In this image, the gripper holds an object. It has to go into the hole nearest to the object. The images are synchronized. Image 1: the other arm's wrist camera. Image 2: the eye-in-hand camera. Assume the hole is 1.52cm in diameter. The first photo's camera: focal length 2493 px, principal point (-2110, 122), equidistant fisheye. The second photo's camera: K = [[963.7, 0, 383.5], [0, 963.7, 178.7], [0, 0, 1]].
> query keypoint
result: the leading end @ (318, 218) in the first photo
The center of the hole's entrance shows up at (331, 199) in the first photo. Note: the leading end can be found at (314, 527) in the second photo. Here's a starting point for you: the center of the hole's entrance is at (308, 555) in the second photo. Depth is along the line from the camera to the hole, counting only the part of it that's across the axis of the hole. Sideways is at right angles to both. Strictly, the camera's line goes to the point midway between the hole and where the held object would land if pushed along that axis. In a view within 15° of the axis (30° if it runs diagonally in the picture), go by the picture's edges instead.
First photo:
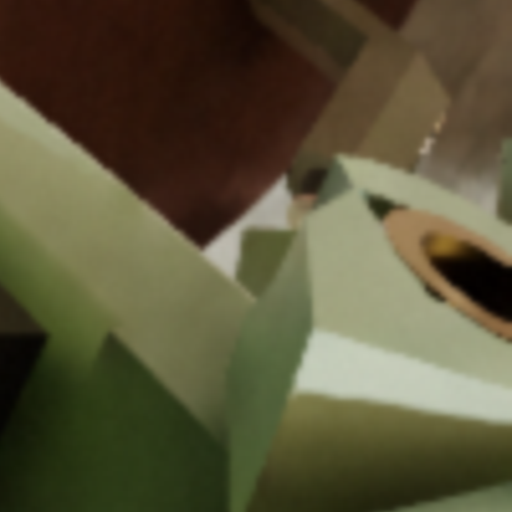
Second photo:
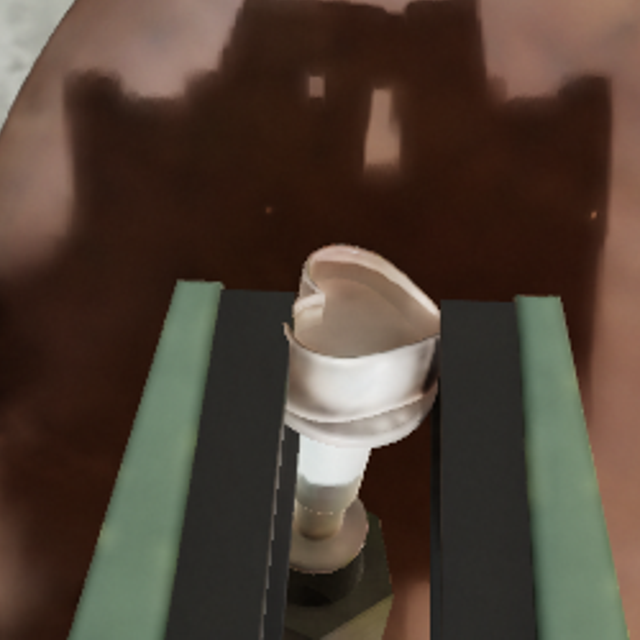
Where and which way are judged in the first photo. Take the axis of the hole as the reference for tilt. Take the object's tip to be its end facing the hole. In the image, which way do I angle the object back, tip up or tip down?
Tip down
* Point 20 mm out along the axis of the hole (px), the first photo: (284, 271)
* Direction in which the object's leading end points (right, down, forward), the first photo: [0.74, -0.67, 0.06]
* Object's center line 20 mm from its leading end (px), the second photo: (334, 434)
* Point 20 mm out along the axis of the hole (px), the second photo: (329, 450)
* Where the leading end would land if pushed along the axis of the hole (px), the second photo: (308, 555)
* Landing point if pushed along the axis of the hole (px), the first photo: (331, 199)
